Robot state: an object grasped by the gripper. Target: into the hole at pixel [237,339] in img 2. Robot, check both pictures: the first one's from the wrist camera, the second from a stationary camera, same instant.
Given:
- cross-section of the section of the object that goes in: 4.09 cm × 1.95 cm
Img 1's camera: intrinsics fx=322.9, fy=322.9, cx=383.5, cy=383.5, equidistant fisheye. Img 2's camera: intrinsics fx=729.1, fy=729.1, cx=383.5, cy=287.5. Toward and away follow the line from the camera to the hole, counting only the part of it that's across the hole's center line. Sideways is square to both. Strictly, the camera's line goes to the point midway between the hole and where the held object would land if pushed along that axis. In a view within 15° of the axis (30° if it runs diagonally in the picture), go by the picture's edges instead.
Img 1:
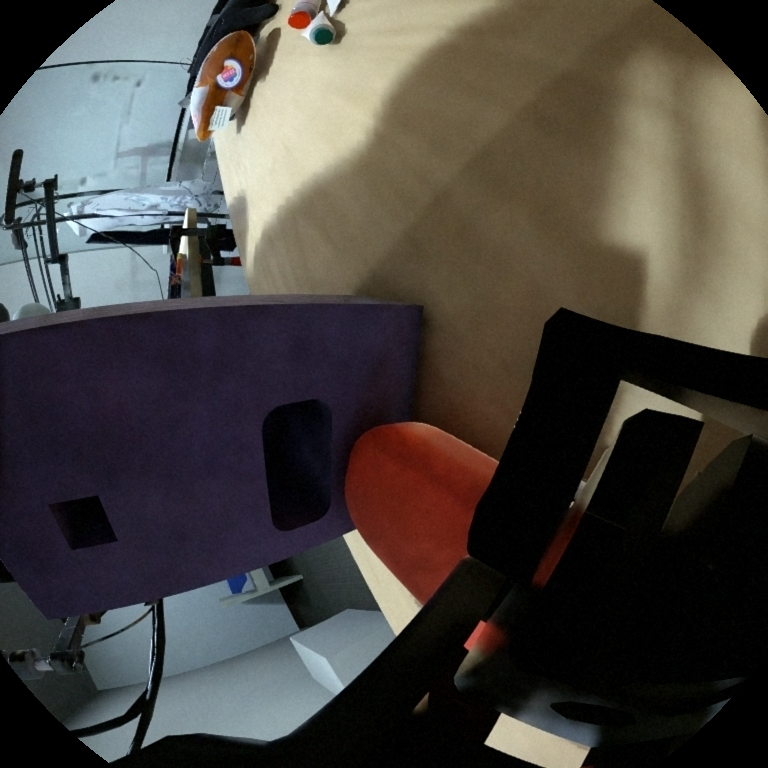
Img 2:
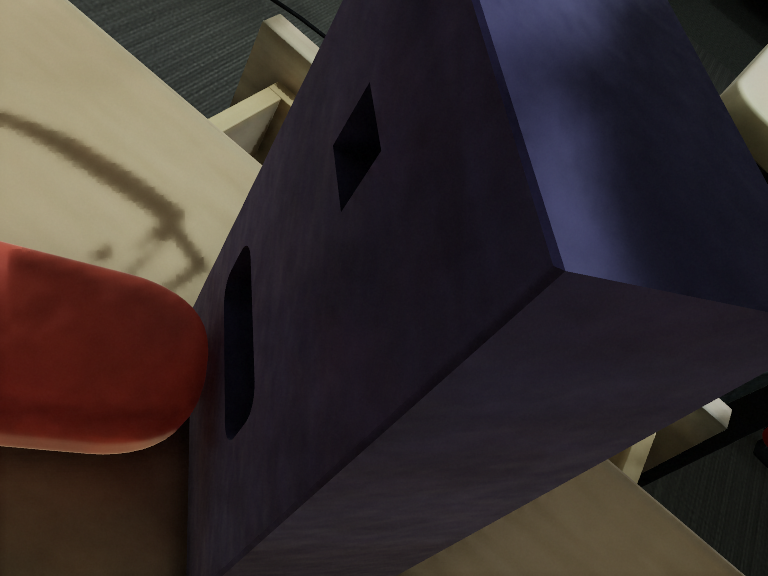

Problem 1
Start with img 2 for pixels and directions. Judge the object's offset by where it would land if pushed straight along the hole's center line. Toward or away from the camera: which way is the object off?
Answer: Away from the camera

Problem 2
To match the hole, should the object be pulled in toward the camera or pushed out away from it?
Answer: Pulled in

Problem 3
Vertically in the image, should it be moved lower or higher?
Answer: Higher

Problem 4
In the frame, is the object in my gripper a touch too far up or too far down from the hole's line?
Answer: down

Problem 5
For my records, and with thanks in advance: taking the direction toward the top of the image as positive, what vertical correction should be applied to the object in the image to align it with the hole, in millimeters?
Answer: +9.1 mm

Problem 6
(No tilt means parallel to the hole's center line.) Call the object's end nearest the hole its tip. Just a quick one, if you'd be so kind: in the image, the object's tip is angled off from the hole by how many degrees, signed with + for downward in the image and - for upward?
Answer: +5°
